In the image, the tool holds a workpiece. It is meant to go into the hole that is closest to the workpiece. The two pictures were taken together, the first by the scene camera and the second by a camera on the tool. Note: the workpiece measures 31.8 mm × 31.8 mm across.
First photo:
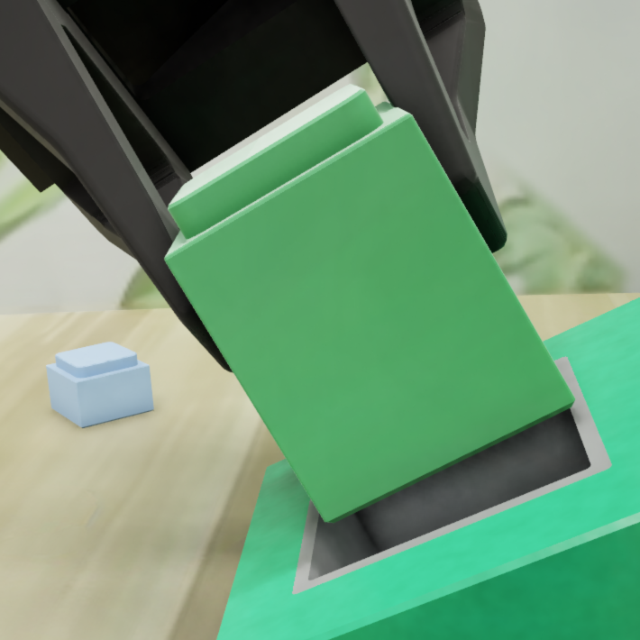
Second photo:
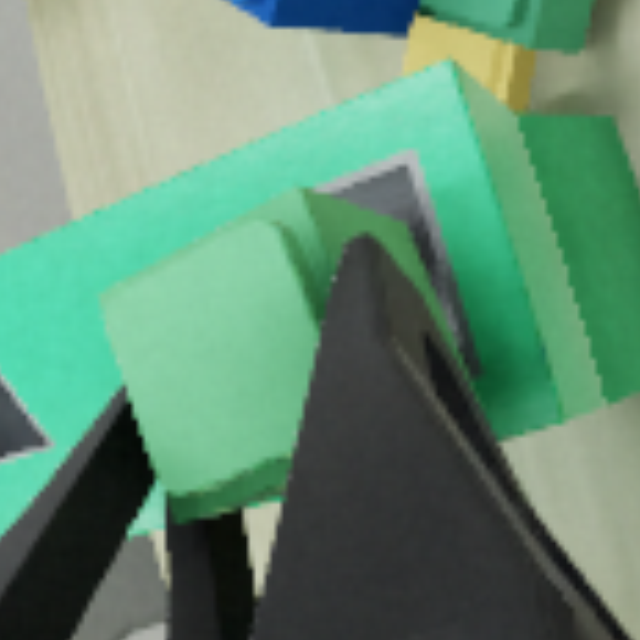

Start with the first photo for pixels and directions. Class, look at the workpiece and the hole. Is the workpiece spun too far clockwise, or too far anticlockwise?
anticlockwise
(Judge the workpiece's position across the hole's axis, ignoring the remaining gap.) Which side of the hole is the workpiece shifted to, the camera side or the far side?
The far side, 9.8 mm.
